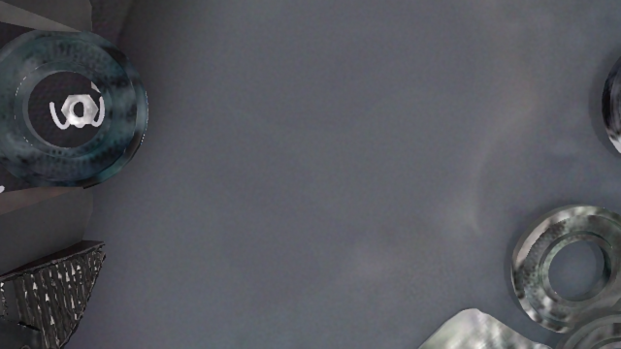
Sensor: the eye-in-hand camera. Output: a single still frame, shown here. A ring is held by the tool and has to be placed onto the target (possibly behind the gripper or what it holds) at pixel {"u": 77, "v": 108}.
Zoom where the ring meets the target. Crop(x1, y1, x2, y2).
crop(0, 0, 260, 260)
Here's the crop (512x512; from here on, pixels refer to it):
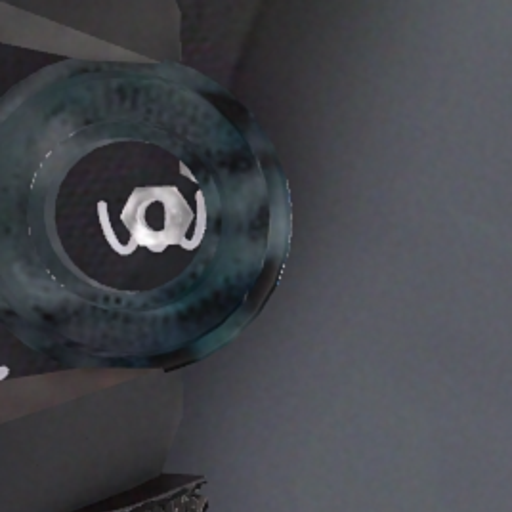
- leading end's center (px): (134, 216)
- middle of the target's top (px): (153, 214)
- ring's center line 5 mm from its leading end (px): (125, 215)
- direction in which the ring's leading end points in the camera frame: [-0.14, -0.08, 0.99]
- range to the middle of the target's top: 20.3 cm
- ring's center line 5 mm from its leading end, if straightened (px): (124, 216)
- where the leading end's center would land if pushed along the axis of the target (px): (141, 216)
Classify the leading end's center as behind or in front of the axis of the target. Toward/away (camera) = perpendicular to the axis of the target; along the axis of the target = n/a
behind
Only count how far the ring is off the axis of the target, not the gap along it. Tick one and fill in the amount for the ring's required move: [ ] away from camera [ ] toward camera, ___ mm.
Toward camera, 1.8 mm
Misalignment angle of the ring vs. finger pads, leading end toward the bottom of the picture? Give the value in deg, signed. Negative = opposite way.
+1
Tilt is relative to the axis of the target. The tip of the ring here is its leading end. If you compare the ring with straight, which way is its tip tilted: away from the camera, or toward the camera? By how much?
Away from the camera, 3 degrees
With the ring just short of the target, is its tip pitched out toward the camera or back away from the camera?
Back away from the camera
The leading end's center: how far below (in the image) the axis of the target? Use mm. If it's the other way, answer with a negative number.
+0.4
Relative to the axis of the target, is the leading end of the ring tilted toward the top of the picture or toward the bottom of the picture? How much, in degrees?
down, 1 deg
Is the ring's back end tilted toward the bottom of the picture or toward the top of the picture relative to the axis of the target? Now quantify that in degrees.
up, 1 deg
